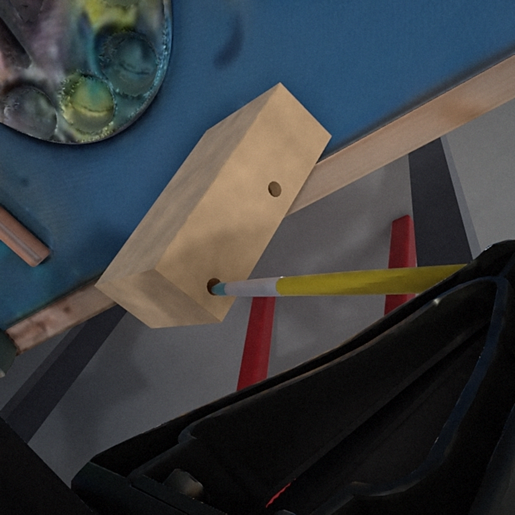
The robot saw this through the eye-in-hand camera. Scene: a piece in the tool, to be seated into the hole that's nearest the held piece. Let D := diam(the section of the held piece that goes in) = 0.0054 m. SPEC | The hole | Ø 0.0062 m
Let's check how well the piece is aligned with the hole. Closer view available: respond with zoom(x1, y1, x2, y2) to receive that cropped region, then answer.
zoom(180, 230, 280, 330)
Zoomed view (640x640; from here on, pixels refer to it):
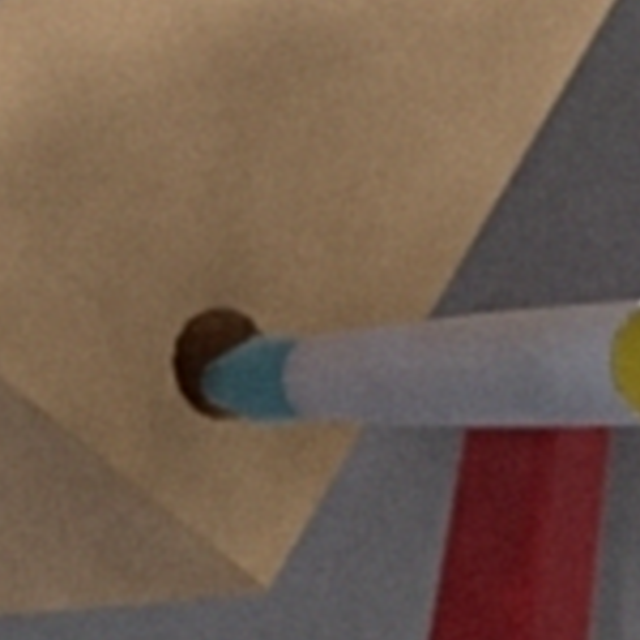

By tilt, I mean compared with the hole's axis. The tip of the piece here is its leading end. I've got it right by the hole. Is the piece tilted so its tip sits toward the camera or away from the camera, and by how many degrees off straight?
Tip away from the camera, 3.1°

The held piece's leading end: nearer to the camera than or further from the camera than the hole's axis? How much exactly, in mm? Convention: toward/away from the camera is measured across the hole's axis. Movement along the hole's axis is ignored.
Nearer, 2.3 mm

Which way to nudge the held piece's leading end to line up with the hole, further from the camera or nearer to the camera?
Further

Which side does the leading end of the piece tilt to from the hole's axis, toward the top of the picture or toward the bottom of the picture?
Up

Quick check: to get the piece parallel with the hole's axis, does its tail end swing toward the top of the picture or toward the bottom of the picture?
Up

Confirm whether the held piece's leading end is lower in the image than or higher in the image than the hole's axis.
Lower
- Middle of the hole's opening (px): (222, 363)
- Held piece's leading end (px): (215, 382)
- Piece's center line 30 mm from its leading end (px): (499, 369)
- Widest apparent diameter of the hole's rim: 114 px
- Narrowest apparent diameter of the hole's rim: 99 px
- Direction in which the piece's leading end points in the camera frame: [-0.50, 0.07, 0.86]
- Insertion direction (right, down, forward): [-0.54, 0.13, 0.83]
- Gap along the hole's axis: 3.1 mm
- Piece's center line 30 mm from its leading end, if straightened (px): (522, 327)
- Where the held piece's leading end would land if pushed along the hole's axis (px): (188, 387)
